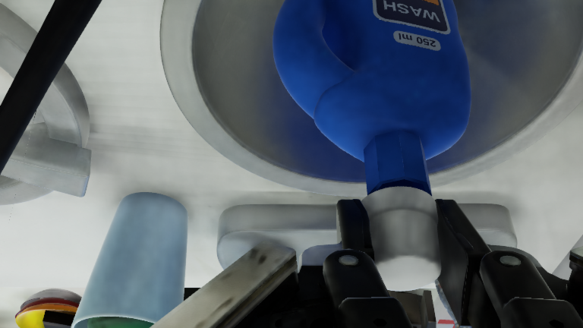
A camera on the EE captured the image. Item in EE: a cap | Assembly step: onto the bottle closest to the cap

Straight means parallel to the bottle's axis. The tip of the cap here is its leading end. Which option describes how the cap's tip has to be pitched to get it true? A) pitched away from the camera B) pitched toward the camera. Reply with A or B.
B
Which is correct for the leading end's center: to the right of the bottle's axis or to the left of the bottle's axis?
left
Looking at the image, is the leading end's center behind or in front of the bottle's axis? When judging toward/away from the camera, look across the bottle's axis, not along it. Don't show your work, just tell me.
behind
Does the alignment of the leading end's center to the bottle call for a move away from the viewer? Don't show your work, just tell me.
no
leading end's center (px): [395, 210]
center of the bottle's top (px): [399, 195]
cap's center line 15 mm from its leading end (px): [401, 251]
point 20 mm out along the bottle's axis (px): [407, 252]
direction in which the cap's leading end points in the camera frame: [0.02, -0.76, 0.65]
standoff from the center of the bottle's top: 2.7 mm
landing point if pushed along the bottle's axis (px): [394, 203]
